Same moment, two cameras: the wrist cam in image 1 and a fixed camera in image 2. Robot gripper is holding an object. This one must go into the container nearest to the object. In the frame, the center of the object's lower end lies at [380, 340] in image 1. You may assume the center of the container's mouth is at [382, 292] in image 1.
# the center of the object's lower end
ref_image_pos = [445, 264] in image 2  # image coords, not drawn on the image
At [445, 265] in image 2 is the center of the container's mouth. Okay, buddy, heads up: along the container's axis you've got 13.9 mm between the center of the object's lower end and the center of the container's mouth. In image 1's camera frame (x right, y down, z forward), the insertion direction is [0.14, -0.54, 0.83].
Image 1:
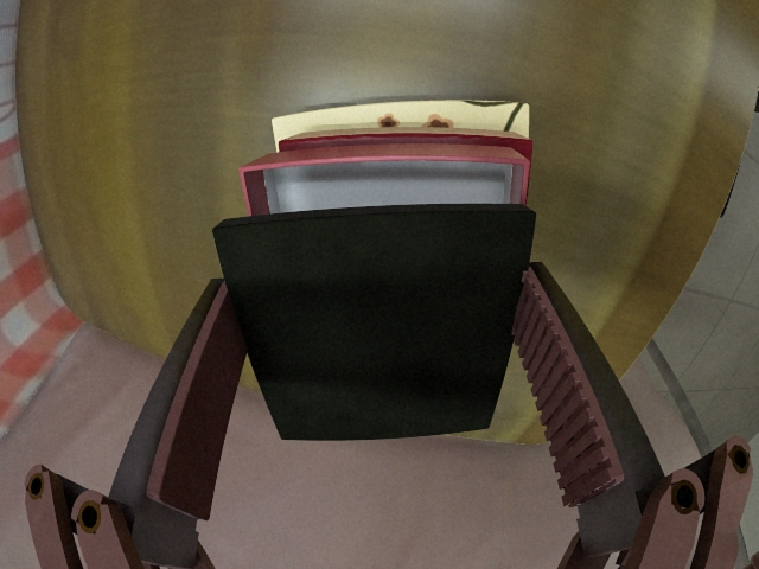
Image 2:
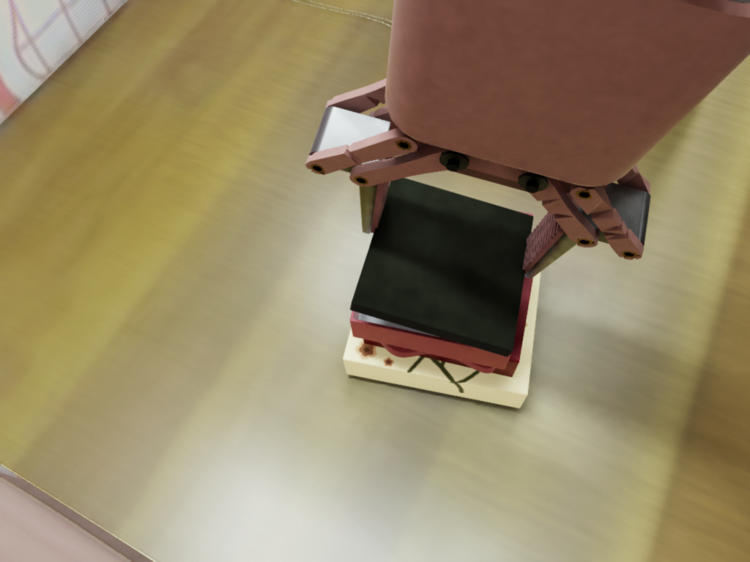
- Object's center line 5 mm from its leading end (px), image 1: [380, 351]
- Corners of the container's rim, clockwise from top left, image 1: [242, 170], [525, 164], [487, 382], [293, 370]
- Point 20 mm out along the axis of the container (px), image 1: [373, 333]
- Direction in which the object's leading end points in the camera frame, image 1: [-0.03, -0.48, 0.88]
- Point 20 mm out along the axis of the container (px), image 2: [447, 245]
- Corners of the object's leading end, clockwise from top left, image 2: [390, 183], [528, 224], [507, 357], [349, 310]
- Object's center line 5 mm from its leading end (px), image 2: [447, 259]
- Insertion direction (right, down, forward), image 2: [0.04, 0.48, 0.88]
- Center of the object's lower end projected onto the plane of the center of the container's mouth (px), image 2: [443, 277]
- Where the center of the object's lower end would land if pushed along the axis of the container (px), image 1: [385, 311]
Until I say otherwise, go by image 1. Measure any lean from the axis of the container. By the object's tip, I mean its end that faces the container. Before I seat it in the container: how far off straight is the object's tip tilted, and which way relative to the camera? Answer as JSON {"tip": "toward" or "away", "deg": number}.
{"tip": "away", "deg": 5.8}
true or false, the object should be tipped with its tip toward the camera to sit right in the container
true
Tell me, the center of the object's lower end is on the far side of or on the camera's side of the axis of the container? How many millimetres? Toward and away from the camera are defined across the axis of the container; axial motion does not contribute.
Far side, 7 mm
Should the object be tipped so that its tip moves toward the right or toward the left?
Its tip should move toward the right.
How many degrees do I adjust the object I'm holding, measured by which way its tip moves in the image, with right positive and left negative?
8.8°
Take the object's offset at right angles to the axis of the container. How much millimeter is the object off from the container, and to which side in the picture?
2 mm to the right
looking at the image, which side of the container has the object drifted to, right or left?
right
